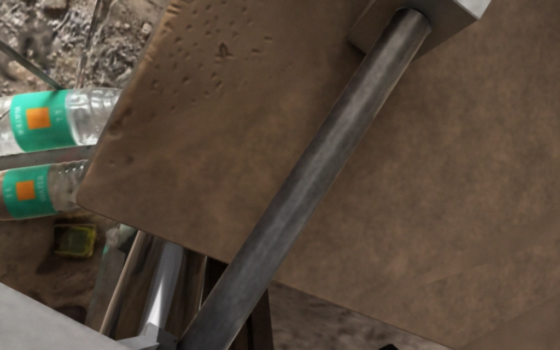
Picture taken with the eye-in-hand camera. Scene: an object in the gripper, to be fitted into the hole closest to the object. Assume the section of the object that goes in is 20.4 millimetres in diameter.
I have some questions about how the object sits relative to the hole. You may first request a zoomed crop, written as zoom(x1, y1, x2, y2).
zoom(330, 0, 490, 160)
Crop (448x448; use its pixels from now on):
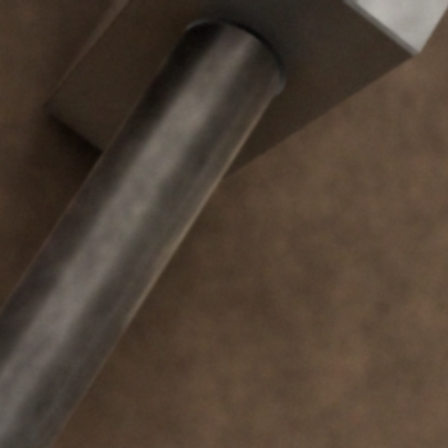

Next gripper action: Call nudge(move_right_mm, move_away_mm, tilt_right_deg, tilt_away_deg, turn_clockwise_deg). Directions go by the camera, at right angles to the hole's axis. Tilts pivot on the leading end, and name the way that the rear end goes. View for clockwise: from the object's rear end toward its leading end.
nudge(0.3, 3.7, 0, 1, 0)

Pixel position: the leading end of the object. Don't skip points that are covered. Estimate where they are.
(228, 63)

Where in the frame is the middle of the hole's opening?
(231, 62)

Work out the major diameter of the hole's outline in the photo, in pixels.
114

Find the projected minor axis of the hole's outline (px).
73

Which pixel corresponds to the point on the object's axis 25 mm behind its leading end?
(158, 171)

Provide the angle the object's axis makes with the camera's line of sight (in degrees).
54

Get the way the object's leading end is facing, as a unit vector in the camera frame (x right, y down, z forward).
[0.55, -0.83, 0.12]

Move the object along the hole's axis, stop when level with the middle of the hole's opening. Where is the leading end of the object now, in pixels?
(237, 50)
